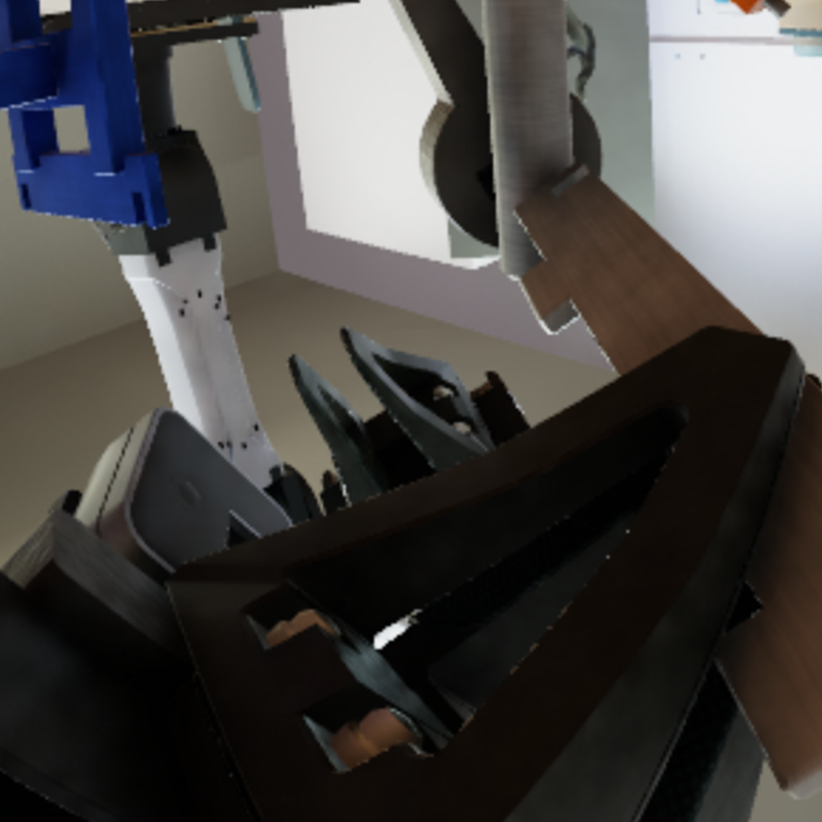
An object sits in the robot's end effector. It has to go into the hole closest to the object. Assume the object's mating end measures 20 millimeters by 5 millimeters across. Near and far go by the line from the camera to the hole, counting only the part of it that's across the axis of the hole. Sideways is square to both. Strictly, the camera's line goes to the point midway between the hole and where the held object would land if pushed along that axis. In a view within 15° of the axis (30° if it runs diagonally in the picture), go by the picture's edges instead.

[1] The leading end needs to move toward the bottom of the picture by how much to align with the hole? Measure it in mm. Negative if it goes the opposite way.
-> -1.9
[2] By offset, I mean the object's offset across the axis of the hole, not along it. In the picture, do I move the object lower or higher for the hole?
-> Move it higher in the picture.
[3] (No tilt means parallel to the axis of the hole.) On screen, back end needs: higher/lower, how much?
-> Higher, 7°
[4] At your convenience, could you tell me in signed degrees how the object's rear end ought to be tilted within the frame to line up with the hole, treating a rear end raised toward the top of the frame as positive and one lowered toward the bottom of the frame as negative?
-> +7°
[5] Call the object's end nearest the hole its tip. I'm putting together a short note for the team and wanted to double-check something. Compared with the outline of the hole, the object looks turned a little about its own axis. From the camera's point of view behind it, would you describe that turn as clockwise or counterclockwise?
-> Counterclockwise
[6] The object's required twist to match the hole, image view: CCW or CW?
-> CW
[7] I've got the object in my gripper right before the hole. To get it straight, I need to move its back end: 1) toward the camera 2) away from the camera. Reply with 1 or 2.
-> 2
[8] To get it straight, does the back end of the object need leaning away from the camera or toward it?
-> Away from the camera
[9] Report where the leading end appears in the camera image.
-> (551, 191)
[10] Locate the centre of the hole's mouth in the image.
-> (520, 164)
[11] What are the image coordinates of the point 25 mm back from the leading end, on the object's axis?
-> (579, 225)
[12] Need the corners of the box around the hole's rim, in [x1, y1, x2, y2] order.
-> [474, 126, 565, 202]
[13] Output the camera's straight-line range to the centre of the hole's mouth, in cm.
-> 21.6 cm
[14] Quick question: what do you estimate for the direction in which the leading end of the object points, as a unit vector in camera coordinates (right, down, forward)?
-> [-0.19, -0.35, 0.92]
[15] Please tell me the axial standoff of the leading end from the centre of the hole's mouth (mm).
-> 27.9
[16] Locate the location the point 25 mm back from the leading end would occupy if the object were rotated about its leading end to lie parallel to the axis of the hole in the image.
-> (589, 216)
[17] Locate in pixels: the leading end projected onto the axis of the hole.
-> (554, 184)
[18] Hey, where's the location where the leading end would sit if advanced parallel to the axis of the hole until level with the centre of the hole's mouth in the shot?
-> (517, 170)
